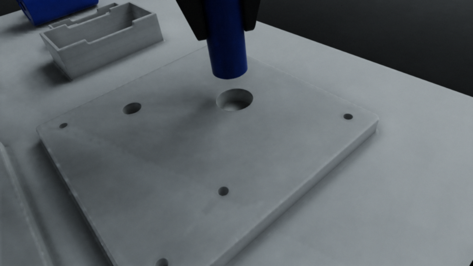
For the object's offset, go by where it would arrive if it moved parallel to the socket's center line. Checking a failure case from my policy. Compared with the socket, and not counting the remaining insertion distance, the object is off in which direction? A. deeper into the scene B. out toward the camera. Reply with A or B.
A
